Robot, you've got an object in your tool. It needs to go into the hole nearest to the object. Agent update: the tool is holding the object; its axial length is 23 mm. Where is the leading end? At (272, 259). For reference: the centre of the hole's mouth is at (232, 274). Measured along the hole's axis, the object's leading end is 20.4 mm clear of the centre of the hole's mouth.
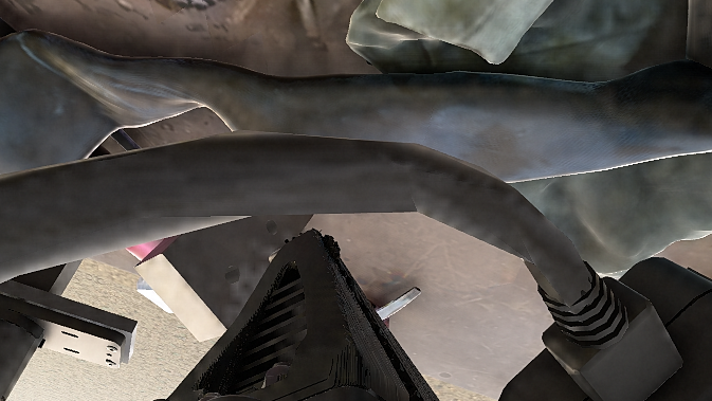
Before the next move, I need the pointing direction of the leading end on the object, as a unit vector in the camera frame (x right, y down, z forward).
[-0.73, 0.32, 0.60]

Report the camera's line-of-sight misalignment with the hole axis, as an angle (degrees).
42°

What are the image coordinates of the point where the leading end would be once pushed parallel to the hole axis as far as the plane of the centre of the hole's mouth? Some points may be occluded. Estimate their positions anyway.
(236, 273)

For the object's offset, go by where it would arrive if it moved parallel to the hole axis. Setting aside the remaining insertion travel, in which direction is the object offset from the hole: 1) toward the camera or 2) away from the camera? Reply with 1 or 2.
2

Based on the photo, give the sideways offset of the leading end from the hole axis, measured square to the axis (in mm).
2.1 mm
